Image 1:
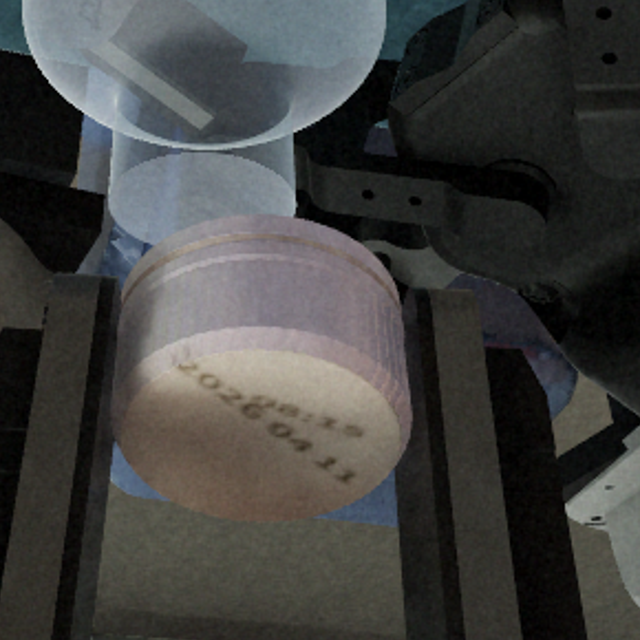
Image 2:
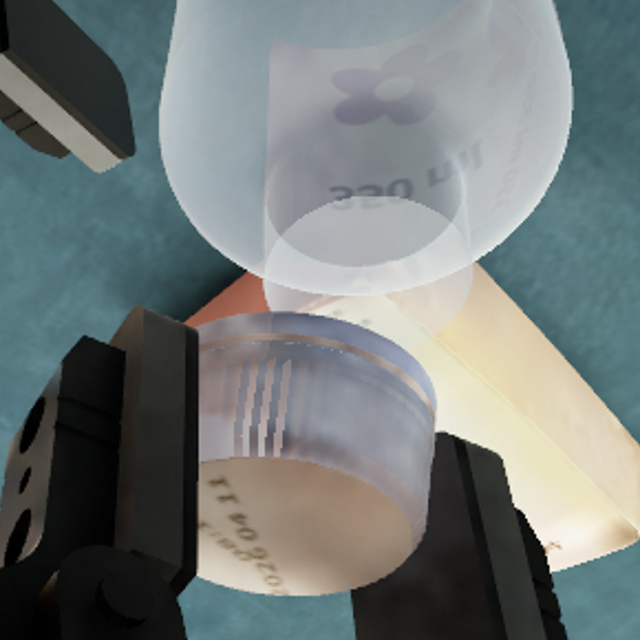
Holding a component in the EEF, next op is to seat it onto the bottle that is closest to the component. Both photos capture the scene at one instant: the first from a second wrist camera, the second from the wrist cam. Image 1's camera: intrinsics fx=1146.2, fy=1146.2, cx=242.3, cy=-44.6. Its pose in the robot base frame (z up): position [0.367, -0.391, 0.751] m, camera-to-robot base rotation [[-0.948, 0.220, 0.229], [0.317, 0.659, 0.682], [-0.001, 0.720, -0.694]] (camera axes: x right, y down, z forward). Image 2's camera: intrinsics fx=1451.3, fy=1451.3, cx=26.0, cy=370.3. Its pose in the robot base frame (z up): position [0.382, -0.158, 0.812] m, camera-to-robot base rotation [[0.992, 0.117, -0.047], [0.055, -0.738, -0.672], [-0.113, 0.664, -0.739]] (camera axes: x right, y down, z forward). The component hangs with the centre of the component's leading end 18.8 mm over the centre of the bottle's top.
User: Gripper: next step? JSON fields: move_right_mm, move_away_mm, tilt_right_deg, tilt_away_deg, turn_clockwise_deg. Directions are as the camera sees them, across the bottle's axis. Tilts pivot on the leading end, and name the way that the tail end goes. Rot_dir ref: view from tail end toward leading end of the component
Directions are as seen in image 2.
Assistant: {"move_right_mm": 10.0, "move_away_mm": -1.9, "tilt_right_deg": 6, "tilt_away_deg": -12, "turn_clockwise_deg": 0}
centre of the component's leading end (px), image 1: [260, 313]
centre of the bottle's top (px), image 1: [202, 205]
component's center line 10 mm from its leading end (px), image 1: [259, 386]
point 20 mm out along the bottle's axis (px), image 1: [198, 349]
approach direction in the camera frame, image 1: [0.00, -0.72, 0.69]
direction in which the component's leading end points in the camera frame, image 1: [0.02, -0.54, 0.84]
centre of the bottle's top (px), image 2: [367, 279]
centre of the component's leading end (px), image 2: [288, 399]
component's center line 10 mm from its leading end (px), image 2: [282, 473]
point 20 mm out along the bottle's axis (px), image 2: [377, 389]
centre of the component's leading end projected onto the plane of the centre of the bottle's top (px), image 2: [285, 297]
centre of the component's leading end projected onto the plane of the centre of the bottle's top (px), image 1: [258, 177]
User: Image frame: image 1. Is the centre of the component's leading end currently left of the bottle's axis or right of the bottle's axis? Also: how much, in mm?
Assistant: 7.4 mm right
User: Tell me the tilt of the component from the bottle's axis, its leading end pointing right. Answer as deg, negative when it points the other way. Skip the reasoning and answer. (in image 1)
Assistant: 1
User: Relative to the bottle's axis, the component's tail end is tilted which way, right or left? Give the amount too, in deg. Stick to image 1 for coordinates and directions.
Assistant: 1° left
